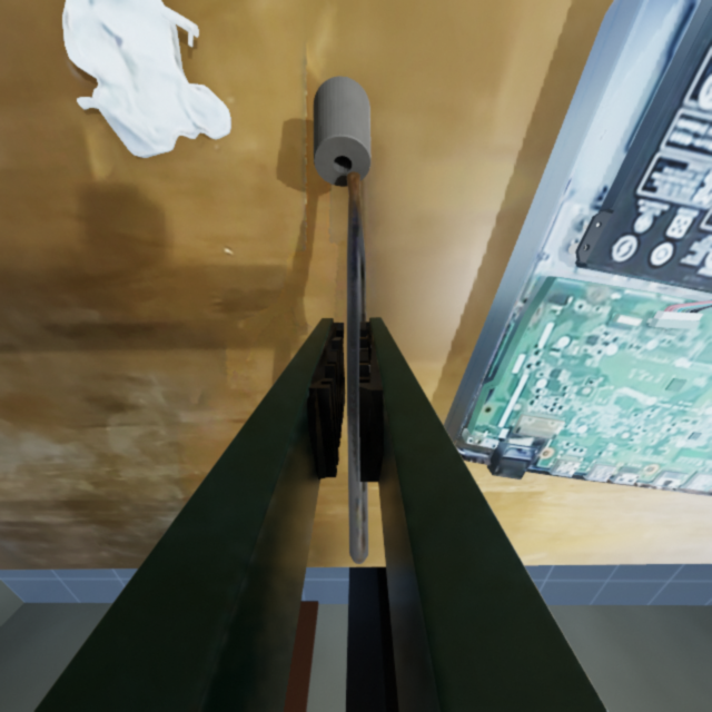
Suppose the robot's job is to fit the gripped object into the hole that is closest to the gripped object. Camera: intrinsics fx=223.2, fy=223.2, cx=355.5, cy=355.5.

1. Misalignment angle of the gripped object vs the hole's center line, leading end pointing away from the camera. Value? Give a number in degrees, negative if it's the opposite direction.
-1
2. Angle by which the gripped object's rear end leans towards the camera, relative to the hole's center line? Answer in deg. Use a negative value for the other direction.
-1
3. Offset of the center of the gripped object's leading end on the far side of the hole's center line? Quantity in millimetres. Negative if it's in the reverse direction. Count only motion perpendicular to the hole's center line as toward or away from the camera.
2.2
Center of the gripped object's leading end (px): (353, 177)
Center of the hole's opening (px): (342, 164)
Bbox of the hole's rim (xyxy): [333, 155, 351, 172]
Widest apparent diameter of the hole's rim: 19 px
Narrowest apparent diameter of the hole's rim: 17 px
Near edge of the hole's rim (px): (342, 155)
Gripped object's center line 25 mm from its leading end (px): (354, 243)
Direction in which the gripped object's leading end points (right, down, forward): [-0.01, -1.00, 0.01]
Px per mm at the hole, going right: 2.7
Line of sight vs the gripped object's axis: 51 degrees
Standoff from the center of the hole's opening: 2.8 mm
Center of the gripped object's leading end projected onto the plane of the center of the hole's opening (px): (353, 170)
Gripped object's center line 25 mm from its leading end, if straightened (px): (354, 242)
